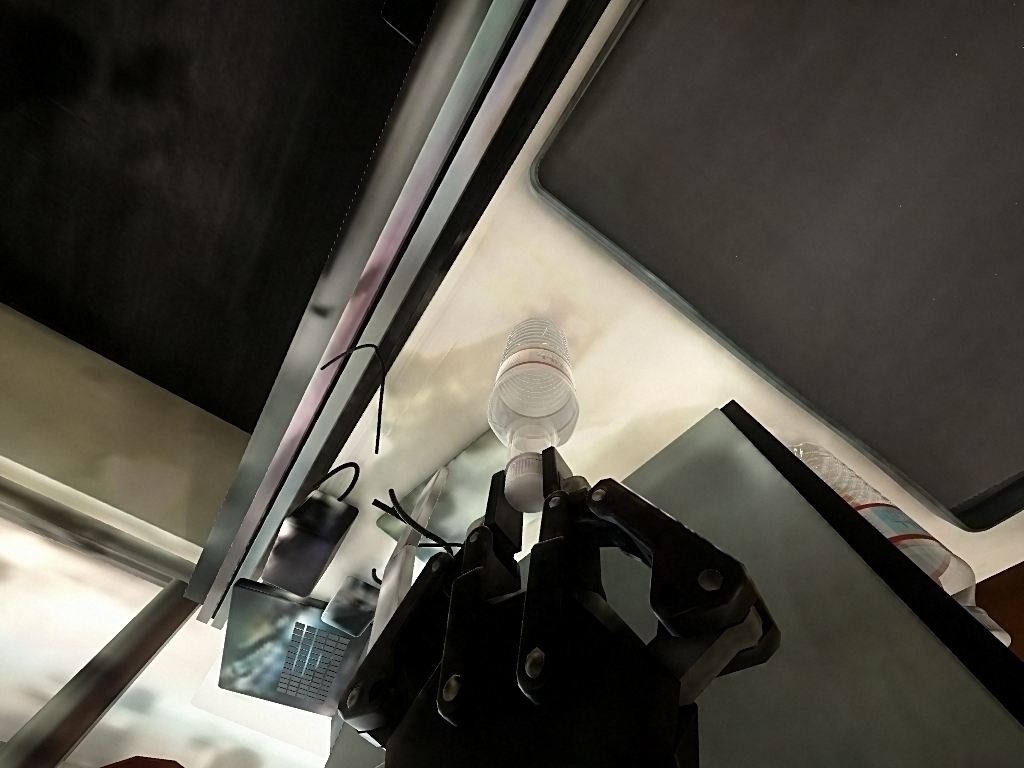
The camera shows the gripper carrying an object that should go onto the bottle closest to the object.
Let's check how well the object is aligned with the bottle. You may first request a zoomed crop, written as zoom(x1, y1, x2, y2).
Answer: zoom(490, 410, 590, 510)
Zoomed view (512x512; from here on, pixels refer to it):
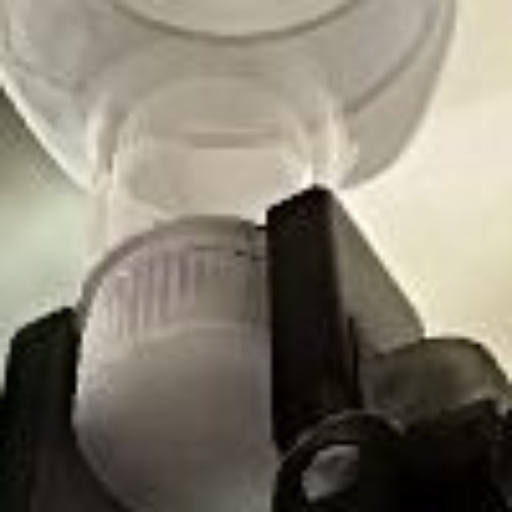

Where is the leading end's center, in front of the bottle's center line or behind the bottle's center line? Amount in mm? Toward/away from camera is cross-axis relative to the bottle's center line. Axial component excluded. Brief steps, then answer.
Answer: Leading end at (208, 321), bottle at (209, 230)
Gap along the axis ≈ 10.4 mm
Pushed straight on, it lands at (211, 258)
Its miss has a component of 28.5 px away from the viewer
Scale that way ≈ 7.66 px/mm
Offset = 28.5 / 7.66 = 3.7 mm
Answer: Behind, 3.7 mm

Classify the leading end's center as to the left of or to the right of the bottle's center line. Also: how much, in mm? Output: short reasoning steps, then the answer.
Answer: Leading end at (208, 321), bottle at (209, 230)
Gap along the axis ≈ 10.4 mm
Pushed straight on, it lands at (211, 258)
Its miss has a component of 3.0 px to the right
Scale that way ≈ 9.37 px/mm
Offset = 3.0 / 9.37 = 0.3 mm
Answer: Right, 0.3 mm

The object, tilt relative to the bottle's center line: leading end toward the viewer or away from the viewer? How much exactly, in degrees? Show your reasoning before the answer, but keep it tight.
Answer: If it were straight, the object would be seen about 39° from end-on
It's seen about 39° from end-on
Its tail end leans 39 - 39 = 0°
Answer: 0°

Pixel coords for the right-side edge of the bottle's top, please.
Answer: (314, 236)

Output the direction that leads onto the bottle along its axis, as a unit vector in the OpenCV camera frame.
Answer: [0.08, -0.42, 0.90]

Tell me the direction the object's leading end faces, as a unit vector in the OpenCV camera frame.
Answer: [0.05, -0.43, 0.90]
